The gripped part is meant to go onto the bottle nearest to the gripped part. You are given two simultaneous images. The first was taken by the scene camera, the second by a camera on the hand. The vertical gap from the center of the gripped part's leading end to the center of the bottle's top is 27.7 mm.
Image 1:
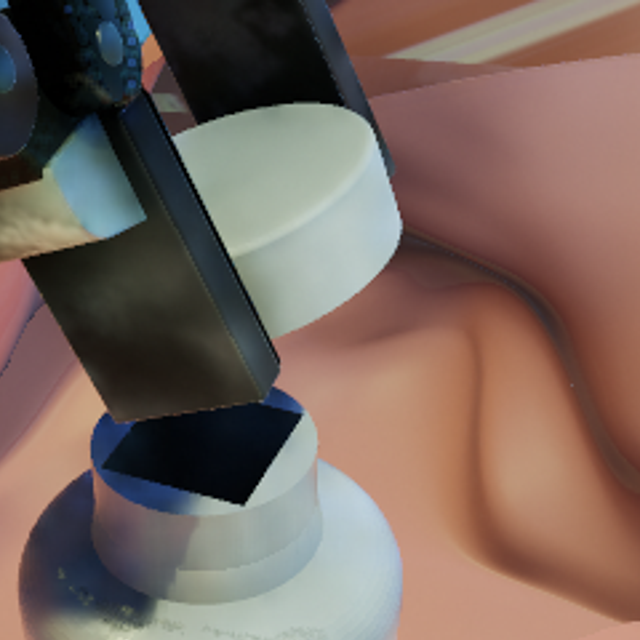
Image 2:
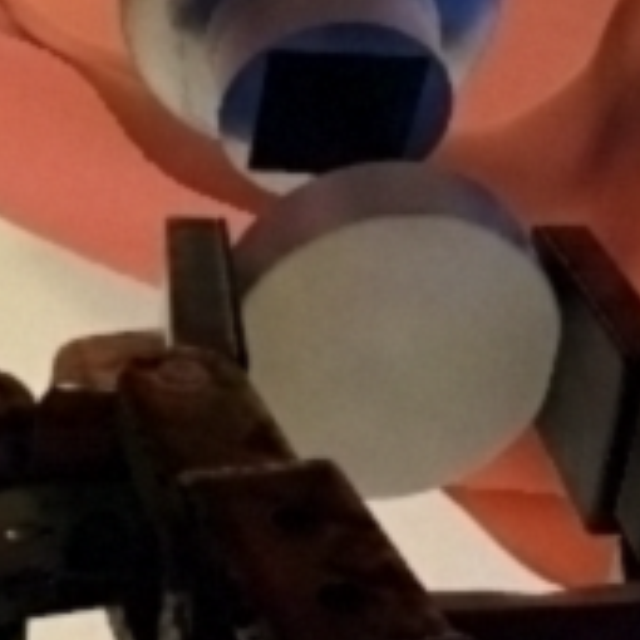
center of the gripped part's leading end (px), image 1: (248, 266)
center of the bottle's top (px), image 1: (203, 440)
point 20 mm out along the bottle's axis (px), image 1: (198, 317)
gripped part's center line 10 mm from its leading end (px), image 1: (222, 197)
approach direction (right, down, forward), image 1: [0.04, 0.77, 0.64]
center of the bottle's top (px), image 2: (337, 116)
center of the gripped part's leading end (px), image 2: (377, 310)
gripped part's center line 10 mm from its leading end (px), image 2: (390, 356)
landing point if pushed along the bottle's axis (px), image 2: (346, 151)
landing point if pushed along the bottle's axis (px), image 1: (251, 440)
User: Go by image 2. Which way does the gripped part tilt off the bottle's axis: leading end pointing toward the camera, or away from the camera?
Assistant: away
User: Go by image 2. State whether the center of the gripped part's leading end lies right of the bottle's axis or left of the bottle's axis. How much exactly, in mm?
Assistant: right, 0.3 mm
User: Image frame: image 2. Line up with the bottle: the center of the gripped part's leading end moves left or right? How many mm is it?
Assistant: left, 0.3 mm
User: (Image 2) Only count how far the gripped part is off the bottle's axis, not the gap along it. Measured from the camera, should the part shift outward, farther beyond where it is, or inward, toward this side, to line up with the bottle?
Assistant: Inward
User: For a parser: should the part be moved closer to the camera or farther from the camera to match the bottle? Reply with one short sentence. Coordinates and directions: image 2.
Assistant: It should be moved closer to the camera.
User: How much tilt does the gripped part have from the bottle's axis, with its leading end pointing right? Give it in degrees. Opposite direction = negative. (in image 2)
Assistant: -3
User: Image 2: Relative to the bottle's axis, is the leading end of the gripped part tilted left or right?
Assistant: left
